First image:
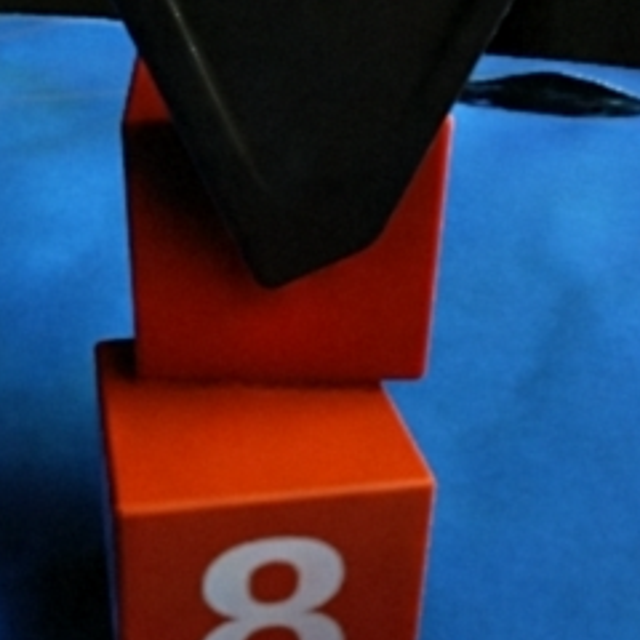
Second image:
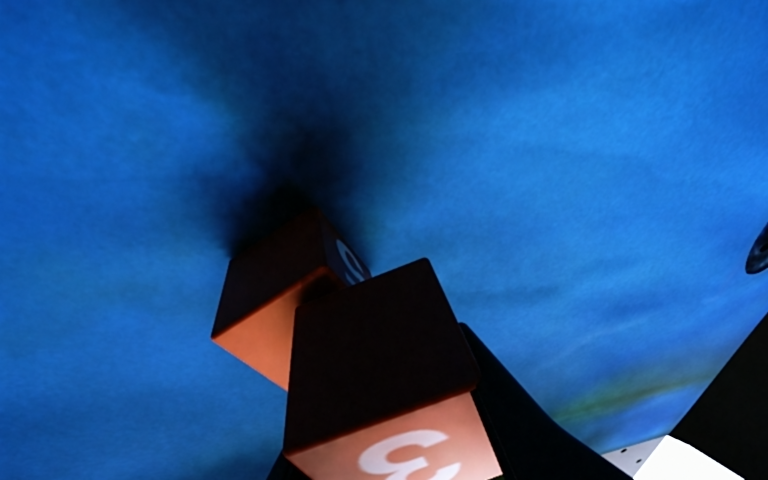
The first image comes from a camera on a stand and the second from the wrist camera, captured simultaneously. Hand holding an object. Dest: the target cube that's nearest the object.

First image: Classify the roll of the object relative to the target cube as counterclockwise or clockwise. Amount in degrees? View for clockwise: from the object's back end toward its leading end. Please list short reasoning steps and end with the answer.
Across its leading end, its midline runs from (145, 304) to (405, 303)
Matched to the target cube, that would run from (146, 316) to (400, 291)
So it's rolled about 10° clockwise
Answer: Clockwise, 10 deg
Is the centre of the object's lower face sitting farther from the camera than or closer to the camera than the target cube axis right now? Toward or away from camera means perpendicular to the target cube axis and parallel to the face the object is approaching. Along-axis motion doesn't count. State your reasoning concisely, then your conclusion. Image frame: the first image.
The first image: leading end at (274, 304), target cube at (246, 400)
The second image: leading end at (383, 325), target cube at (309, 340)
Let g be the gap along the axis, d the offset away from the first image's camera, and s the offset to the right in the first image
s ≈ 2.7 mm
In the first image it looks 11.1 mm out along the axis: 0.82 g + 0.57 d - 0.01 s = 11.1
In the second image it looks 16.8 mm across the axis (right is positive): 0.93 d + 0.37 s = 16.8
Solving: g = 1.8 mm, d = 17.0 mm
Answer: Farther
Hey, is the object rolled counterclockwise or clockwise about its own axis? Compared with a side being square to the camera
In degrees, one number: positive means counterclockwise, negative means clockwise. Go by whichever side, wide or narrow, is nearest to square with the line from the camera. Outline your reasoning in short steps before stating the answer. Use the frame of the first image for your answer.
Across its leading end, its midline runs from (145, 304) to (405, 303)
Square to the camera, that would run from (146, 301) to (405, 307)
So it's rolled about 3° counterclockwise
Answer: +3
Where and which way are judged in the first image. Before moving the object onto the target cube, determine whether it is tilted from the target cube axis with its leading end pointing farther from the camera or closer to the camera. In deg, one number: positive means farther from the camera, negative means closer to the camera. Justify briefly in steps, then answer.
If it were straight, the object would be seen about 61° from end-on
It's seen about 56° from end-on
Its back end leans 61 - 56 = 5° closer to the camera, so its leading end points farther from the camera
Answer: +5
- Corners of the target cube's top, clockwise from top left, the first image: (91, 336), (349, 316), (441, 481), (110, 511)
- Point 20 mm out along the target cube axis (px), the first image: (249, 222)
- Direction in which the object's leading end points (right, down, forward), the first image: [0.04, 0.86, 0.50]
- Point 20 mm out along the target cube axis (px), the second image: (315, 424)
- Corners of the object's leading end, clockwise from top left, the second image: (293, 305), (426, 253), (458, 342), (349, 382)
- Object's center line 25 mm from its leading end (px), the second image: (406, 434)
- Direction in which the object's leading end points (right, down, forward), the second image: [-0.16, -0.53, 0.83]
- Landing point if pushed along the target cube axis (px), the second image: (381, 319)
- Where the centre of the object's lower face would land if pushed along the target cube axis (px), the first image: (273, 317)
